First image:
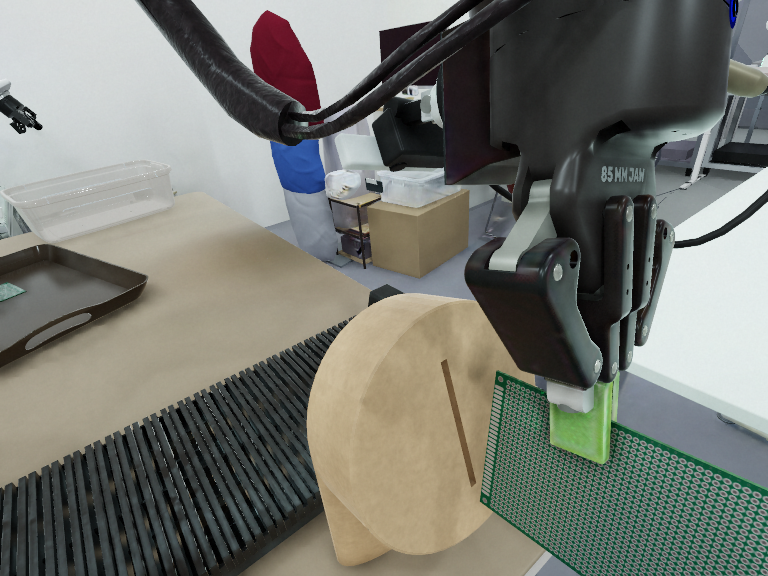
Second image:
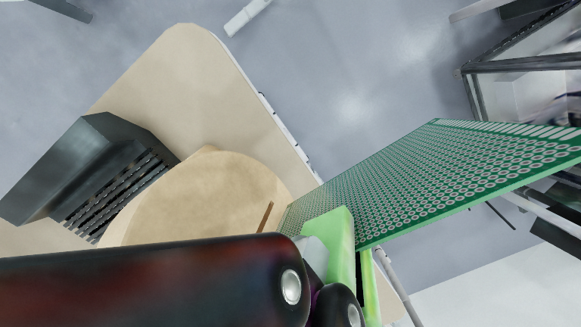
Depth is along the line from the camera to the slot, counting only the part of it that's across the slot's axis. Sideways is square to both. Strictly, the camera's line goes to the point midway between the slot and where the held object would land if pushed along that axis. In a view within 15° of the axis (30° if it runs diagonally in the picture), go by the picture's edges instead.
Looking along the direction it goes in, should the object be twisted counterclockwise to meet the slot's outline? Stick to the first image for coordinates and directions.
Yes.

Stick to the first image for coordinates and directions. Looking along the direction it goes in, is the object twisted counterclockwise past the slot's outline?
No.

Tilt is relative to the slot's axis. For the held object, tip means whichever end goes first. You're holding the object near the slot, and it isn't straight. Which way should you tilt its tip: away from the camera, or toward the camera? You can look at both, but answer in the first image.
away

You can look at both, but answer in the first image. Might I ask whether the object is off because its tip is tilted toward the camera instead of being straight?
Yes

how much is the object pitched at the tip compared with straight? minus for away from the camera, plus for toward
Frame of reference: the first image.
+11°

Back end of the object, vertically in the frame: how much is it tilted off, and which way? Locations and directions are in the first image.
5°, down

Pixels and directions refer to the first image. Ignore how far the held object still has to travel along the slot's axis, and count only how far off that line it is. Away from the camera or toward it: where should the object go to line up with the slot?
Toward it
